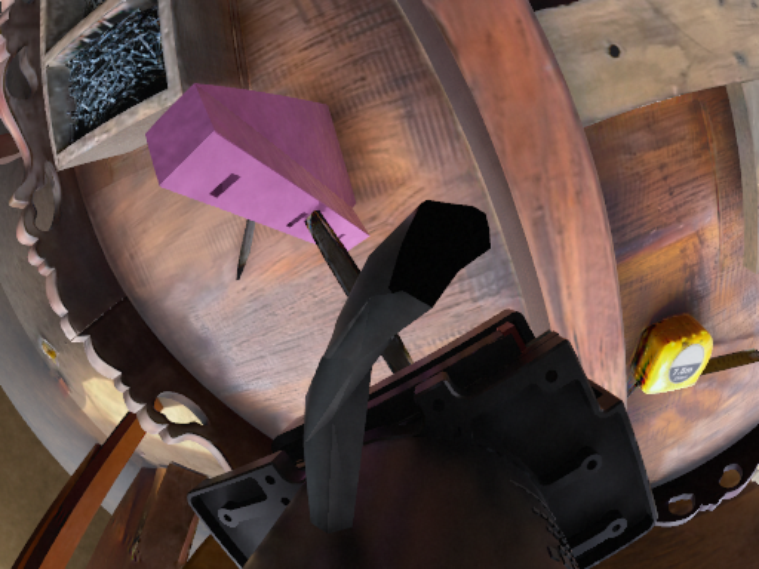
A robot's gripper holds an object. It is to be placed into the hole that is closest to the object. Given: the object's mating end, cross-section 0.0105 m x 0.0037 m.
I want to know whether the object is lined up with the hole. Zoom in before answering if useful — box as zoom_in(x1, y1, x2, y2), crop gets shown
zoom_in(220, 130, 370, 280)
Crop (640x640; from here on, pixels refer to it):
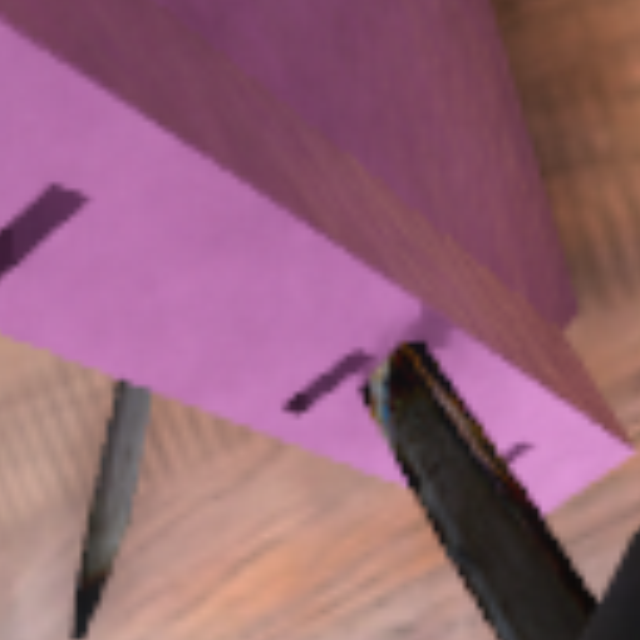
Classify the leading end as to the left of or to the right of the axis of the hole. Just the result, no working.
right
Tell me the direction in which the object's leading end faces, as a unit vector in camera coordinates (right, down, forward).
[-0.52, -0.84, 0.16]
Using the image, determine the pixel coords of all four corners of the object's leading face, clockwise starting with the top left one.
[401, 340], [423, 339], [379, 389], [357, 390]
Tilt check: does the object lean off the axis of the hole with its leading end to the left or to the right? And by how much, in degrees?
0 degrees
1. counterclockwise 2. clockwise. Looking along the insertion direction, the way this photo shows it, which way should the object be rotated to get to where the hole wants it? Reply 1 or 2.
2
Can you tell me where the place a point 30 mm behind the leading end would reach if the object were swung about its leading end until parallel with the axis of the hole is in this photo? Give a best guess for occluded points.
[519, 586]
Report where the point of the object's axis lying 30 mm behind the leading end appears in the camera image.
[519, 586]
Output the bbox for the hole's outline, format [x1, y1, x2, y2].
[278, 346, 377, 416]
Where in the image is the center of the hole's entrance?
[328, 381]
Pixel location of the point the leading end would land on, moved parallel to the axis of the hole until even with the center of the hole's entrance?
[385, 356]
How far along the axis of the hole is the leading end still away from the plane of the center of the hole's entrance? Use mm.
1.3 mm
